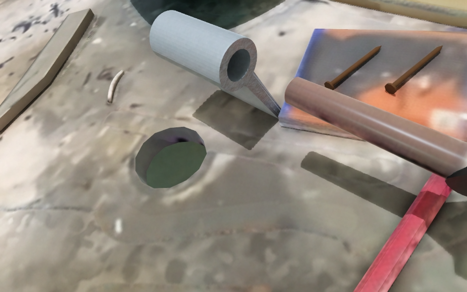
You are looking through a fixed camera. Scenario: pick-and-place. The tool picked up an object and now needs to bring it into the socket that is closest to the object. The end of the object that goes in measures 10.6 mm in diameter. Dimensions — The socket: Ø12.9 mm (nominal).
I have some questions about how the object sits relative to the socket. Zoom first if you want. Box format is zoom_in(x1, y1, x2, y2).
zoom_in(180, 0, 420, 240)
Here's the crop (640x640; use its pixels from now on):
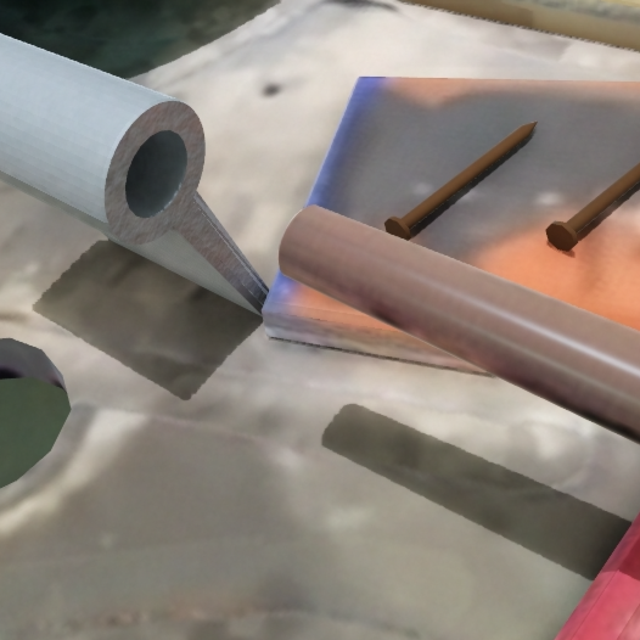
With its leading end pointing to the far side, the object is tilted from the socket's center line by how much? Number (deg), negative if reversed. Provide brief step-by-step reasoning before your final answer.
Leading end at (293, 237)
30 mm back along its center line: (515, 333)
If it were straight, that would be at (509, 332)
The difference has a component of 7.4 px to the far side
At about 2.34 px/mm, that's 7.4 / 2.34 = 3.2 mm
Its rear end leans asin(3.2 / 30) = 6° that way, so its leading end points to the near side
Final answer: -6
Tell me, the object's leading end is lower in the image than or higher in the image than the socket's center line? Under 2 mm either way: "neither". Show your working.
Leading end at (293, 237), socket at (157, 175)
Gap along the axis ≈ 24.6 mm
Pushed straight in, it lands at (155, 177)
Its miss has a component of 2.4 px toward the bottom of the picture
Scale that way ≈ 7.12 px/mm
Offset = 2.4 / 7.12 = 0.3 mm
Final answer: neither
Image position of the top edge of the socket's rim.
(175, 131)
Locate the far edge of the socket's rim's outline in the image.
(181, 185)
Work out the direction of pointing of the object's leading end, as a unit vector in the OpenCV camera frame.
[-0.78, -0.44, 0.45]
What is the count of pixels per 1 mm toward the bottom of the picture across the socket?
7.1
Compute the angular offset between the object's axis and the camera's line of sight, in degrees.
68°
